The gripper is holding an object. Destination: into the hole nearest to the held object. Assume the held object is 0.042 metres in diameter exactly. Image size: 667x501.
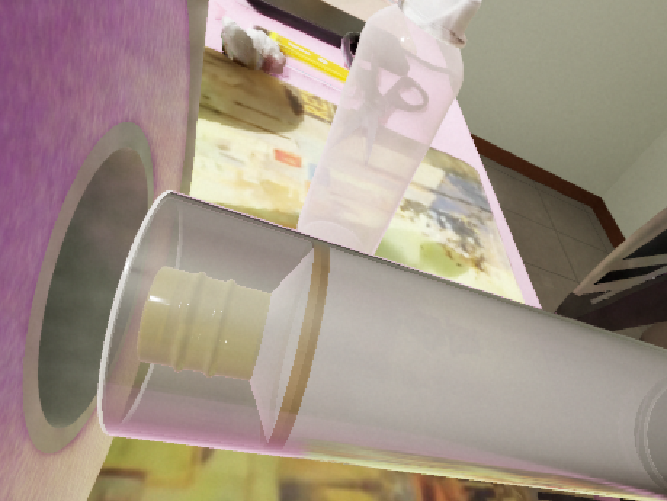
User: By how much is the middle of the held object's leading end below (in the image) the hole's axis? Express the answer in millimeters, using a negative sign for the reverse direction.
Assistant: 2
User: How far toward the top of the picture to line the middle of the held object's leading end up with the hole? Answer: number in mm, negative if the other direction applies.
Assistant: 2
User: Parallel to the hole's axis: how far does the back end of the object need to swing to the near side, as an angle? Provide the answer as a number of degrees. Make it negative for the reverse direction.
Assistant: -1
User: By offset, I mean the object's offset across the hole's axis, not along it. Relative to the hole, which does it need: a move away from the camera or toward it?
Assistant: toward
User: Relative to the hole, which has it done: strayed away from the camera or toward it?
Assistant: away
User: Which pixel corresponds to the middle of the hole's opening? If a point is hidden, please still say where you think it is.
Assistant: (105, 289)
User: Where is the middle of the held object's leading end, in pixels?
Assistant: (146, 311)
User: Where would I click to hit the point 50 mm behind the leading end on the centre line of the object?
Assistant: (408, 369)
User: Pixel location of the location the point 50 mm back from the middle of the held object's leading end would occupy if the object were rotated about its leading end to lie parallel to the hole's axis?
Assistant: (406, 369)
